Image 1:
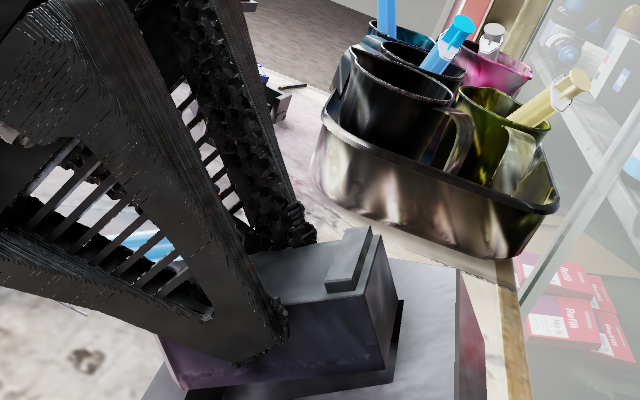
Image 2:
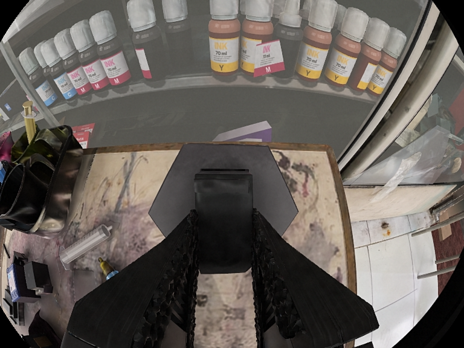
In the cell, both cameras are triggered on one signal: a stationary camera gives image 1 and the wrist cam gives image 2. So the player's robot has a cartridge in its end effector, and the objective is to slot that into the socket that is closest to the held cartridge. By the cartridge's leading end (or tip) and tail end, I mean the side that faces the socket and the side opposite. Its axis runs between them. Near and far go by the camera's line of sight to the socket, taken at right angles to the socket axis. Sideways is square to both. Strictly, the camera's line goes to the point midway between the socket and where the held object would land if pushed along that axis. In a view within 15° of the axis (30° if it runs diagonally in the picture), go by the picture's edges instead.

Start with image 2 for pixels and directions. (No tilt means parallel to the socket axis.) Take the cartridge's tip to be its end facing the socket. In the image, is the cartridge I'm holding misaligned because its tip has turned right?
Yes
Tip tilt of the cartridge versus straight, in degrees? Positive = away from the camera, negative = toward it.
+5.6°
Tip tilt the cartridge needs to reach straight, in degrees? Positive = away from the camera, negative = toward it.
-5.6°
